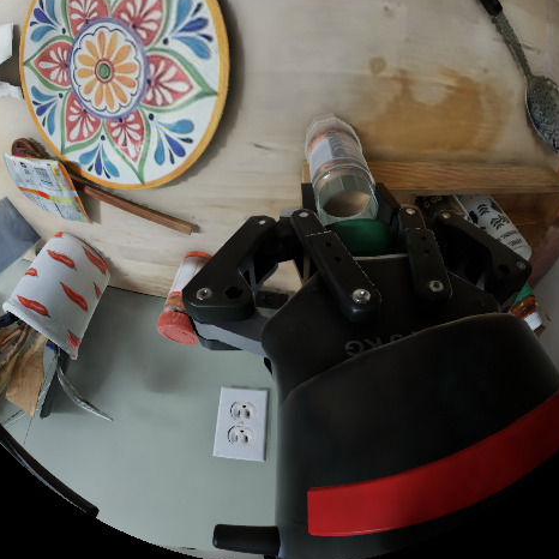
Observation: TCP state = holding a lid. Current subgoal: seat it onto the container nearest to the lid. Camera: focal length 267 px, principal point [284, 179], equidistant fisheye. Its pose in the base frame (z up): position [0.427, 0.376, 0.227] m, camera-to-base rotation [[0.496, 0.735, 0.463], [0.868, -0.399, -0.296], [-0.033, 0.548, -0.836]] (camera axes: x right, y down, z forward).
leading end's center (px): [353, 233]
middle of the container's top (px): [349, 213]
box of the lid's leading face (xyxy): [315, 218, 390, 244]
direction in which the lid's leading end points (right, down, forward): [0.03, -0.86, 0.52]
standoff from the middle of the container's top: 16.1 mm
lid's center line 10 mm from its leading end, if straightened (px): [356, 247]
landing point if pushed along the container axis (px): [348, 213]
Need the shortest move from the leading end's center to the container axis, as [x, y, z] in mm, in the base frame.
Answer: [0.1, 0.1, 0.0]
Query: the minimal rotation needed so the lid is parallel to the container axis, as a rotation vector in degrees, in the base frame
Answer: [-13, -22, 0]
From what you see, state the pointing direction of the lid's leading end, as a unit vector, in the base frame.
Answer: [-0.38, 0.21, -0.90]
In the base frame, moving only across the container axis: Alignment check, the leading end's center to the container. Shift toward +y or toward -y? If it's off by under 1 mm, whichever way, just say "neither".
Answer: neither
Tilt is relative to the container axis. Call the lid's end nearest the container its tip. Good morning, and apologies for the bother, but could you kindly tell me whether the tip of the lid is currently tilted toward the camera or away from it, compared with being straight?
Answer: Toward
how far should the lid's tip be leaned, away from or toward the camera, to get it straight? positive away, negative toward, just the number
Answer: +25°
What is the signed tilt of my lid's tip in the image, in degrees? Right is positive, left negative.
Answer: 8°
